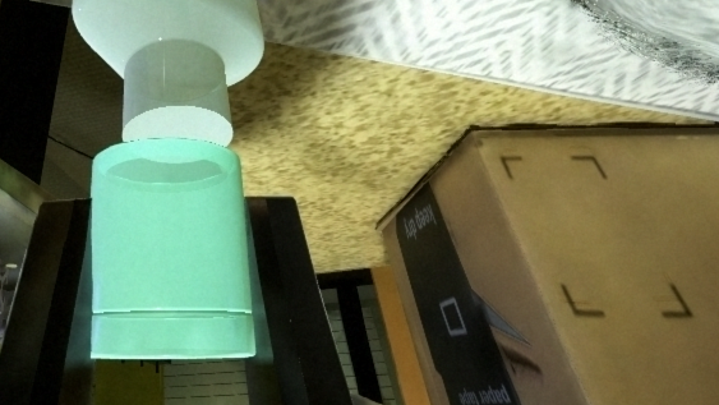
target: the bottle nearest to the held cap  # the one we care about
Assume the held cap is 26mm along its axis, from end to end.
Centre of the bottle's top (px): [177, 137]
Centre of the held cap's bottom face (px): [166, 163]
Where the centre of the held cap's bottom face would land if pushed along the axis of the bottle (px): [165, 138]
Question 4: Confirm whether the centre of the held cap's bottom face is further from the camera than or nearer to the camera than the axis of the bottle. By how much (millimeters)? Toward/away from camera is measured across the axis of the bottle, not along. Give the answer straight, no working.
Further, 0.3 mm
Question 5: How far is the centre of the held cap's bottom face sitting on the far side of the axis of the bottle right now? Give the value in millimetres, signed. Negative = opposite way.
0.3
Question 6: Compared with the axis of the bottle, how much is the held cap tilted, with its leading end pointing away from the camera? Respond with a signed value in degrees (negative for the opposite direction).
-10
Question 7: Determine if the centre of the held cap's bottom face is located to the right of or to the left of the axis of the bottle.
Left
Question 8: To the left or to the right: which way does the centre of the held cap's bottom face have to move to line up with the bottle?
Right
